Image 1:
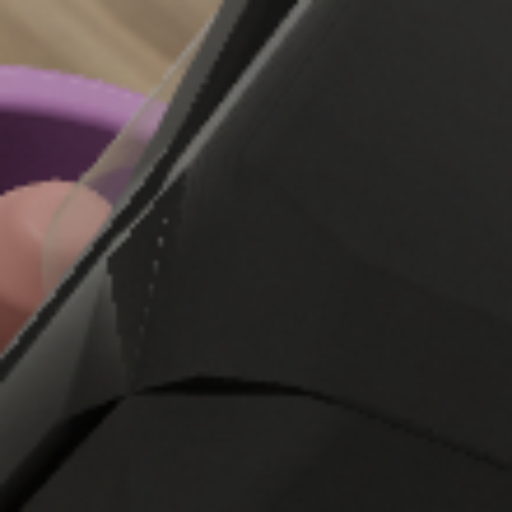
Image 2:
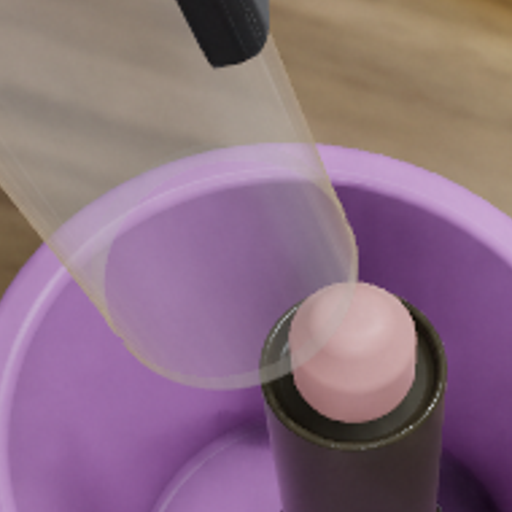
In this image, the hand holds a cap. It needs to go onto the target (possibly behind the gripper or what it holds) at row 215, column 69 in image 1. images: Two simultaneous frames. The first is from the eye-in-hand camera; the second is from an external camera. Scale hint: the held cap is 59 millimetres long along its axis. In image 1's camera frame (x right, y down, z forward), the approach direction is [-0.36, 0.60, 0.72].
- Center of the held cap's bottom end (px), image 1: [194, 298]
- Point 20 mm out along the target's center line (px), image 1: [156, 26]
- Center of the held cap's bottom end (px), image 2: [231, 273]
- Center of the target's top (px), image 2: [352, 315]
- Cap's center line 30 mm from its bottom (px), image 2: [102, 64]
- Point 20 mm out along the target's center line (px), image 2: [343, 186]
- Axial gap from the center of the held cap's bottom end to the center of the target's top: 1.7 mm
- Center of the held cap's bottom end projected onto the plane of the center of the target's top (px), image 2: [233, 284]
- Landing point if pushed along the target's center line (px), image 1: [186, 313]

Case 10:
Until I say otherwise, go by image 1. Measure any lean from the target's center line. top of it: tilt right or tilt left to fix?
left

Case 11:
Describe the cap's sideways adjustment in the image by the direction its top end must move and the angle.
Left, 9°

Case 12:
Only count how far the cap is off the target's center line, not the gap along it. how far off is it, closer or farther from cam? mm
closer, 2.9 mm

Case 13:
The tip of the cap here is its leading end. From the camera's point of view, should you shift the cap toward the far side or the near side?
The far side
